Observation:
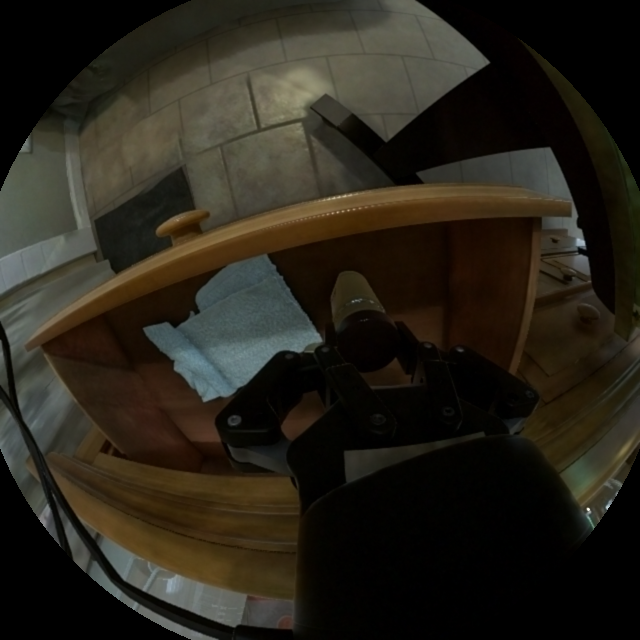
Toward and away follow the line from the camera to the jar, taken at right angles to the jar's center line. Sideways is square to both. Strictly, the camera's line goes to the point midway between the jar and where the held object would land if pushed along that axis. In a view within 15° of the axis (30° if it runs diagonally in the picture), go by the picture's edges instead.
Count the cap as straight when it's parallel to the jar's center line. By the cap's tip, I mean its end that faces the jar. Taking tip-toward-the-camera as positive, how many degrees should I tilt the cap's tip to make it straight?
-3.1 degrees
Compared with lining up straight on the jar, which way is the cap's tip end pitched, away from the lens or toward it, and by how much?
Toward the lens, 3.1°
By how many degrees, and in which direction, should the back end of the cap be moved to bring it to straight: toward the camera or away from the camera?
3.1°, toward the camera
